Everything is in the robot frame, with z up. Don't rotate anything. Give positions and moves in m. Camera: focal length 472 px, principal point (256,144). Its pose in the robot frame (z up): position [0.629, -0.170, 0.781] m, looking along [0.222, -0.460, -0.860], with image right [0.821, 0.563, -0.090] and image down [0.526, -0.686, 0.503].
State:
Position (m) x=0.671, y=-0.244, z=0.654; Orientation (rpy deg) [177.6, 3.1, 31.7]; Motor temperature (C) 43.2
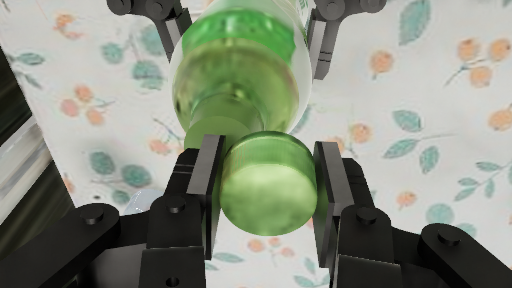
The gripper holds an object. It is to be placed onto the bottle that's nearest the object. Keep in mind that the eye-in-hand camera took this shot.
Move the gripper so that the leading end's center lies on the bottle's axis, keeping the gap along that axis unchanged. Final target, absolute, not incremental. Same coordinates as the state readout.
x=0.655, y=-0.250, z=0.654
